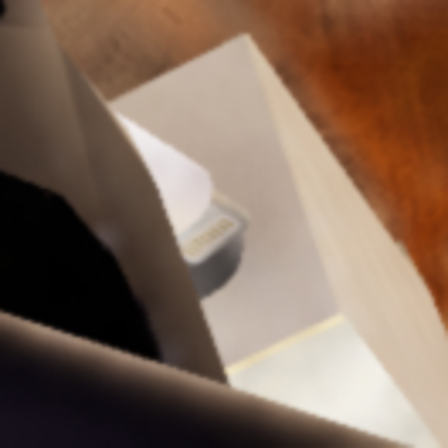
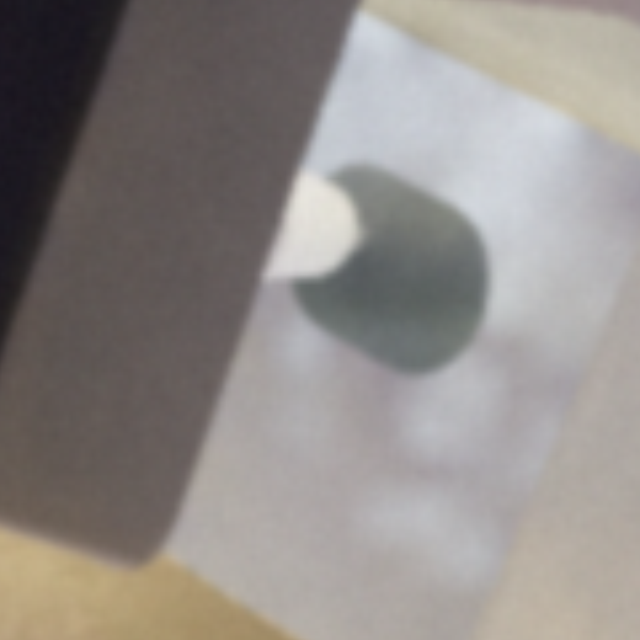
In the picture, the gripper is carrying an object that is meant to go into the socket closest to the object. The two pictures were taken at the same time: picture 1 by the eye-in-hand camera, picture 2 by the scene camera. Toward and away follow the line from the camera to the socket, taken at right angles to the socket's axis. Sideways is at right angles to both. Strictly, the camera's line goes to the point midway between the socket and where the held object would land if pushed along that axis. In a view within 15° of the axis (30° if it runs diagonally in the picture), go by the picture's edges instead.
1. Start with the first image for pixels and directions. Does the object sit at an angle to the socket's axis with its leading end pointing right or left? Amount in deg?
15 degrees right
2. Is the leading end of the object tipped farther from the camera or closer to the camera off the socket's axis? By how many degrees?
3 degrees farther
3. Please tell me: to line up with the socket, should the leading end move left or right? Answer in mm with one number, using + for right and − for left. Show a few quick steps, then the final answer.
Leading end at x=223, y=241, socket at x=171, y=263
Gap along the axis ≈ 0.6 mm
Pushed straight in, it lands at x=227, y=245
Its miss has a component of 55.6 px right
Scale that way ≈ 12.3 px/mm
Offset = 55.6 / 12.3 = 4.5 mm
Final answer: -4.5
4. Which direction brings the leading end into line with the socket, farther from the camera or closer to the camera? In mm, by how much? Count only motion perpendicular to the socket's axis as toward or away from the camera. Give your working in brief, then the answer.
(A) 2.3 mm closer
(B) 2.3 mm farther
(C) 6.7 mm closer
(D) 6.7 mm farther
The first image: leading end at x=223, y=241, socket at x=171, y=263
The second image: leading end at x=317, y=215, socket at x=387, y=269
Let g be the gap along the axis, d the offset away from the first image's camera, and s the offset to the right in the first image
s ≈ 4.5 mm
In the first image it looks -1.2 mm out along the axis: 0.72 g + 0.69 d - 0.01 s = -1.2
In the second image it looks -3.0 mm across the axis (down is positive): 0.99 d - 0.16 s = -3.0
Solving: g = 0.6 mm, d = -2.3 mm
Final answer: B
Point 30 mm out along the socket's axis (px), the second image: x=67, y=271
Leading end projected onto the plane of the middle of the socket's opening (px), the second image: x=323, y=215
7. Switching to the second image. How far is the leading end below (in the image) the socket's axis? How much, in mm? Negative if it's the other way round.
-2.9
